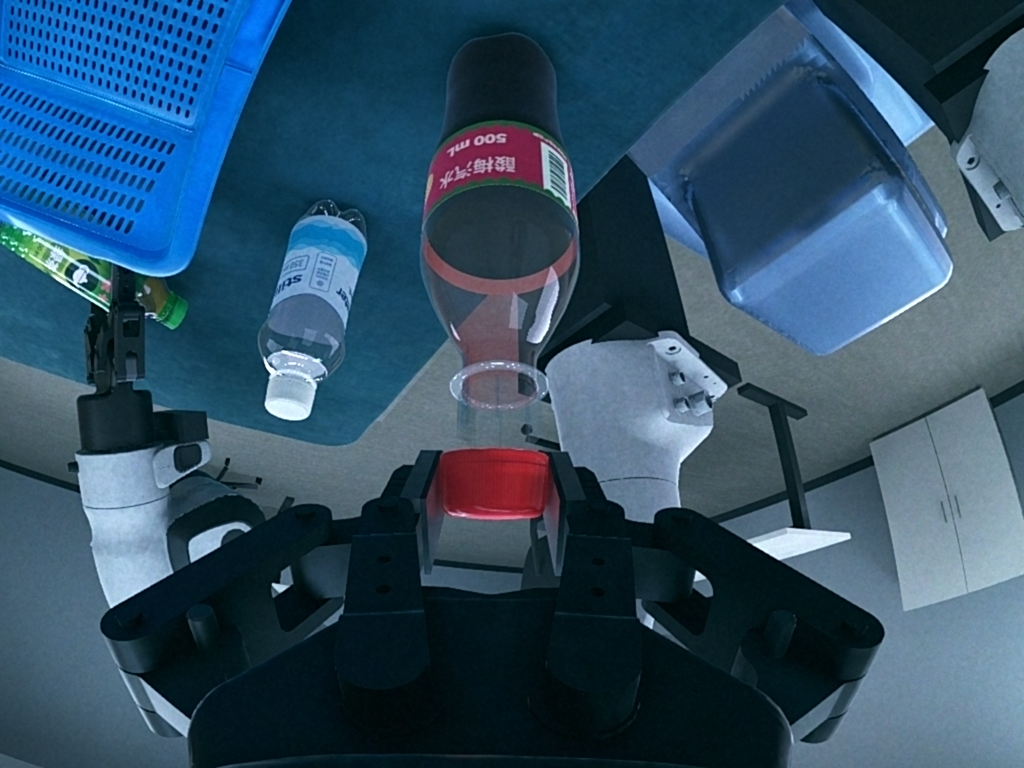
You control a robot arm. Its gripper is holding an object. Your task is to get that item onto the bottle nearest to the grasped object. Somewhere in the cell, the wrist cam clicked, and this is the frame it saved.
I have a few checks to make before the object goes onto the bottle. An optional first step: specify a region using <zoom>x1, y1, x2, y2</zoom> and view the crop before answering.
<zoom>410, 370, 600, 560</zoom>
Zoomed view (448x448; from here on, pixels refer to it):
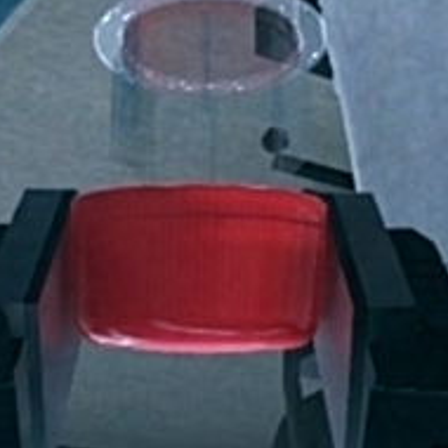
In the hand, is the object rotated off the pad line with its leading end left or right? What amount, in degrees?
0.0°
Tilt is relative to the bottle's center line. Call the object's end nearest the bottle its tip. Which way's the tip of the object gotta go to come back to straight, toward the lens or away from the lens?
Away
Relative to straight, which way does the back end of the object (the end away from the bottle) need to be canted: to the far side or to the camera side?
Camera side
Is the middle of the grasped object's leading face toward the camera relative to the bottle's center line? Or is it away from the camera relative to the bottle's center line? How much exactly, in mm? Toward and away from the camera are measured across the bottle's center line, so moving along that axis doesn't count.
toward, 3.6 mm
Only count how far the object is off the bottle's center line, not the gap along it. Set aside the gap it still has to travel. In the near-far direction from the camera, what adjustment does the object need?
Move it farther from the camera.
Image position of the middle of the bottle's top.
[211, 157]
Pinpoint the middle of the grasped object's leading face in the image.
[198, 203]
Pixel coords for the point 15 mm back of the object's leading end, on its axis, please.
[197, 323]
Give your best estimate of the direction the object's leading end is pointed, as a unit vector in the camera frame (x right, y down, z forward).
[0.00, -0.96, 0.28]
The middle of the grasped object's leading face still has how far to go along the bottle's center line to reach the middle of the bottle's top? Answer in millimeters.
7.8 mm
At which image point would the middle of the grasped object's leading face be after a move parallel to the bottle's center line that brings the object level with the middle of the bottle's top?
[199, 146]
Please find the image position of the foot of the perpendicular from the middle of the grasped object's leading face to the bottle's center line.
[211, 213]
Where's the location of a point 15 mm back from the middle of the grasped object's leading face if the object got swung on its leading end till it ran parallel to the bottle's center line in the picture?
[198, 319]
